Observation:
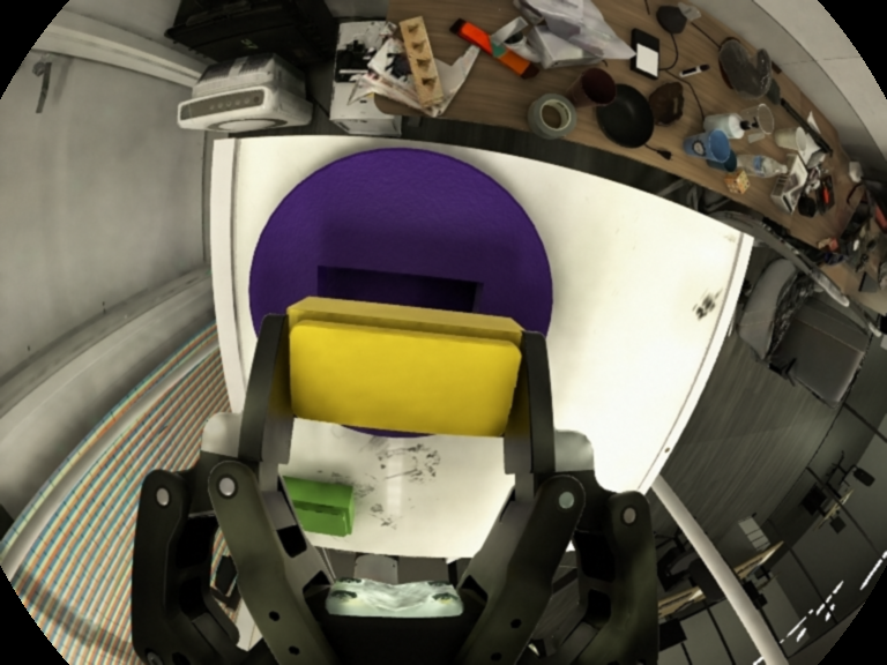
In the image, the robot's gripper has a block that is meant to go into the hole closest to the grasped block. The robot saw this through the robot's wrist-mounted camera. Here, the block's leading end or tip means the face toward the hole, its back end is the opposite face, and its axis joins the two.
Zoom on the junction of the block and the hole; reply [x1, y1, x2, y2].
[290, 150, 670, 530]
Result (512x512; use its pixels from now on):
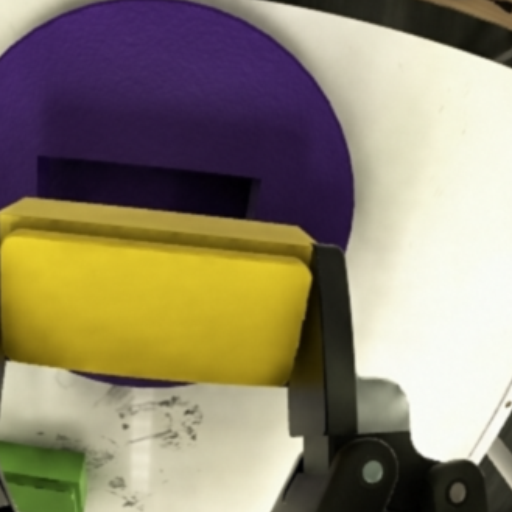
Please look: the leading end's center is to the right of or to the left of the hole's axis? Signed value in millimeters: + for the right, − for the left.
5.2
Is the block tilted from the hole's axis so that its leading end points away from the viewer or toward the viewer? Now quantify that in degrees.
away, 9 degrees
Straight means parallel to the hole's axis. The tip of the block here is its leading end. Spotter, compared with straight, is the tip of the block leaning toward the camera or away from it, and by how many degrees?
Away from the camera, 9°
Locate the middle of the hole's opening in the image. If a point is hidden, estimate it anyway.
[143, 221]
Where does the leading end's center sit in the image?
[154, 277]
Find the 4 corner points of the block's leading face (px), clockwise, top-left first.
[25, 197], [298, 226], [275, 348], [23, 323]
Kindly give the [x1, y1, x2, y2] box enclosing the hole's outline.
[37, 155, 261, 282]
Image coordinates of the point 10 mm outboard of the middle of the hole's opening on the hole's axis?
[140, 234]
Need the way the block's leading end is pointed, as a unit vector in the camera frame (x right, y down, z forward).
[-0.07, -0.26, 0.96]
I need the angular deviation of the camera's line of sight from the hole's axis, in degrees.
21 degrees
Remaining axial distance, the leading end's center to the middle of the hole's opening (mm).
34.9 mm
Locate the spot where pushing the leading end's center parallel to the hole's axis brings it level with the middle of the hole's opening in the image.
[160, 223]
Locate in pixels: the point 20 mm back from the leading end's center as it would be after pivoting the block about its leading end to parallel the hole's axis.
[149, 324]
